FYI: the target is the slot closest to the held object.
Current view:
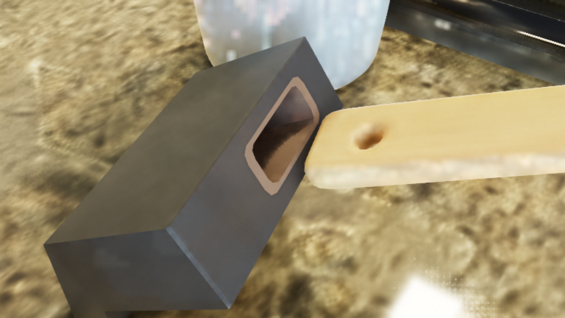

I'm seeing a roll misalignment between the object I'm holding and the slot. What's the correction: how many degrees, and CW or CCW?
7° CW
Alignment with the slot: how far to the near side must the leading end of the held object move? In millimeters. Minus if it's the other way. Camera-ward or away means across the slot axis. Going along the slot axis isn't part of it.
+11
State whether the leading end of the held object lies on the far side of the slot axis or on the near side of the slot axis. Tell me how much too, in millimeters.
Far side, 11 mm
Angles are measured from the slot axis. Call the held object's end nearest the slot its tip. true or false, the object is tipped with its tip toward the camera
true
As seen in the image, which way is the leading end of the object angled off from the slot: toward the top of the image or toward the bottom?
top
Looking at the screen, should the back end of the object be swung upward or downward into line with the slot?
upward
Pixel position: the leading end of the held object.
(317, 149)
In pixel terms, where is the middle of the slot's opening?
(285, 132)
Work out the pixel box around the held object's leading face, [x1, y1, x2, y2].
[300, 116, 331, 185]
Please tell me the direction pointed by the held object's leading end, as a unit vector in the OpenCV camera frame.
[-0.84, 0.07, 0.54]
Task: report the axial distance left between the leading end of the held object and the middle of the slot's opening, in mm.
2 mm
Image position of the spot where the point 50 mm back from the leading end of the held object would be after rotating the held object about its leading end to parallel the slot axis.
(483, 116)
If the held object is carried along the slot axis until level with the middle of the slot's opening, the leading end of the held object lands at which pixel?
(311, 150)
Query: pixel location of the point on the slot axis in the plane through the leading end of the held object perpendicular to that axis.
(291, 131)
